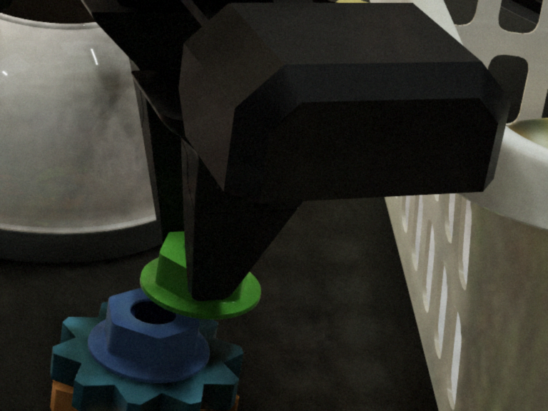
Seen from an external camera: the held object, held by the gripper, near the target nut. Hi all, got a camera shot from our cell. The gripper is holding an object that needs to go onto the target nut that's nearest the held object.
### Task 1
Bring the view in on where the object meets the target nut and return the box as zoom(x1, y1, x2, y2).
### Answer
zoom(60, 120, 330, 390)
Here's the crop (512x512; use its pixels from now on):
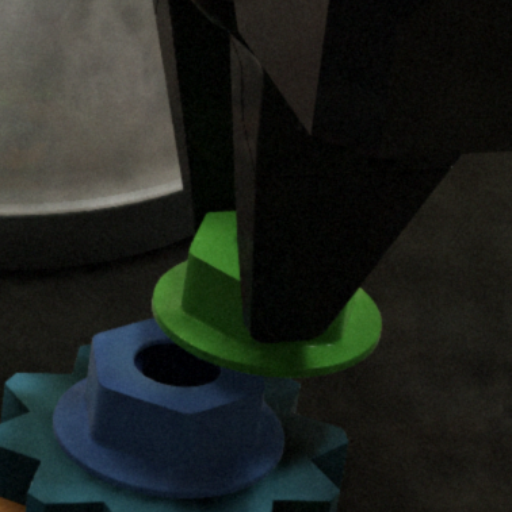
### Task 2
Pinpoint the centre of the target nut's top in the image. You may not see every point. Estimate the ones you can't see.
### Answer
(177, 362)
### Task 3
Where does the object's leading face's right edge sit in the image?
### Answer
(380, 335)
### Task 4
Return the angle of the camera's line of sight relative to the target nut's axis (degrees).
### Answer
58.8°
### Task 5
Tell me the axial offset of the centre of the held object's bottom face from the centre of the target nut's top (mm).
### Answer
2.7 mm
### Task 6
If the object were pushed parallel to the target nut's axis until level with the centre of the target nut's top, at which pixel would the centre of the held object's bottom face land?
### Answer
(263, 334)
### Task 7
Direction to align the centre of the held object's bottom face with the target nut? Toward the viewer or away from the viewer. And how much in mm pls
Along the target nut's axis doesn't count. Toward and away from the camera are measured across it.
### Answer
Toward, 11.2 mm
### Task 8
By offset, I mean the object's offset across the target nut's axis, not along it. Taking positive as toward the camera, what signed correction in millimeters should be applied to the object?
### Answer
+11.2 mm
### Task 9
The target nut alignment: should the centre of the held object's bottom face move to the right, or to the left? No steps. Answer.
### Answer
Left
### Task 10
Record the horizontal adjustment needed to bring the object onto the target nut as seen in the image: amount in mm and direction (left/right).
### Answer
11.9 mm left
